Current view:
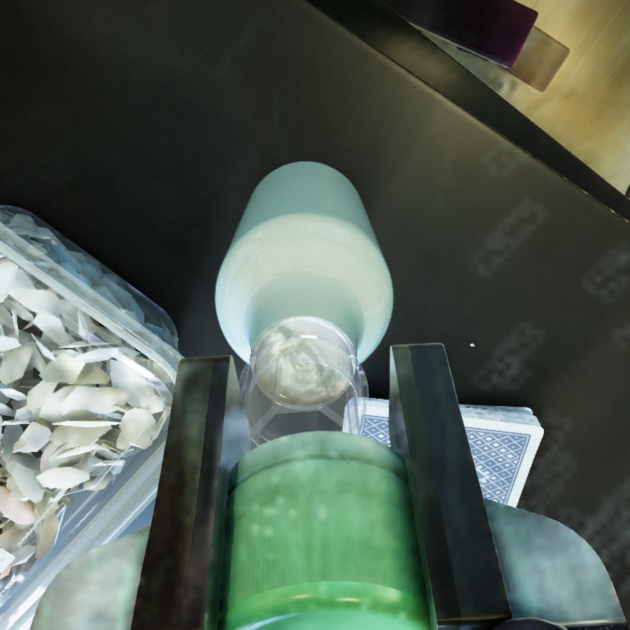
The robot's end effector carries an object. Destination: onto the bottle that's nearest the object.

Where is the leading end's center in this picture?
(320, 489)
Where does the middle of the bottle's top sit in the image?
(302, 455)
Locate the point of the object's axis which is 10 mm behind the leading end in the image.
(323, 559)
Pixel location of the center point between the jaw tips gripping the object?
(315, 390)
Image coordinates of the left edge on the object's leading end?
(225, 491)
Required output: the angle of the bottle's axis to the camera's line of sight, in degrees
37
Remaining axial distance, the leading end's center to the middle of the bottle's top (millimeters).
15 mm
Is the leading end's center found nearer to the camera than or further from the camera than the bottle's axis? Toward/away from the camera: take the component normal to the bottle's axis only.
nearer
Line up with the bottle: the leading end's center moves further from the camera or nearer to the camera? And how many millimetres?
5 mm further
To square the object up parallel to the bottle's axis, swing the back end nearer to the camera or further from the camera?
nearer
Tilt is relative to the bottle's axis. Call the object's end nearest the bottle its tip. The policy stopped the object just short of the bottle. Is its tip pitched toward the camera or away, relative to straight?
Its tip is pitched toward the camera.
